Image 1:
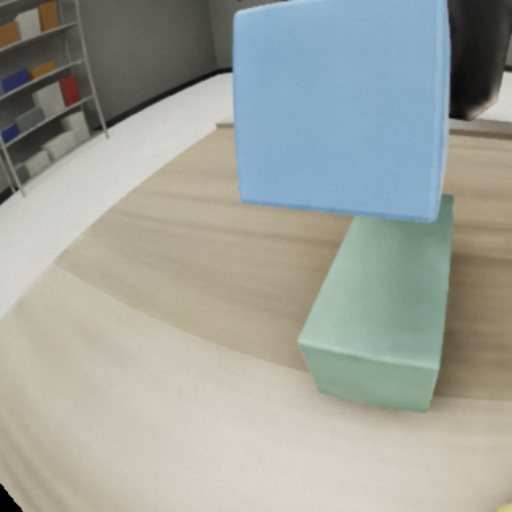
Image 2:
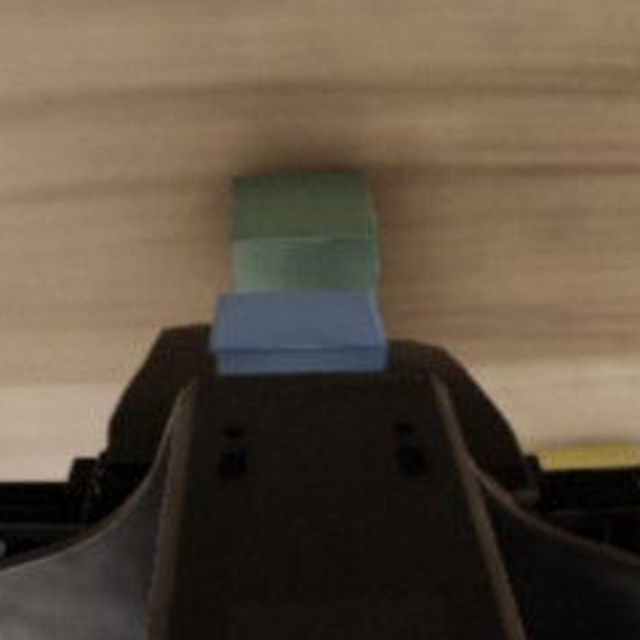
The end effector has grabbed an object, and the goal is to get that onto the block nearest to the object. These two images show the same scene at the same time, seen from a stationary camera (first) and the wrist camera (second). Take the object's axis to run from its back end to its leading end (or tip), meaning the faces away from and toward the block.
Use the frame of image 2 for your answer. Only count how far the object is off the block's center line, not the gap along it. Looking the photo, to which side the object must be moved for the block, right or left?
Right
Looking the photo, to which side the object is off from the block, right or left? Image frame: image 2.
Left
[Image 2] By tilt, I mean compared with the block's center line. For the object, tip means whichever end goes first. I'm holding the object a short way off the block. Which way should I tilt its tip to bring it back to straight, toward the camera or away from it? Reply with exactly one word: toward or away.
toward
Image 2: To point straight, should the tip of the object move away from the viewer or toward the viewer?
toward
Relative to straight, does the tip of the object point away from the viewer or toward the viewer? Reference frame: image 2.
away
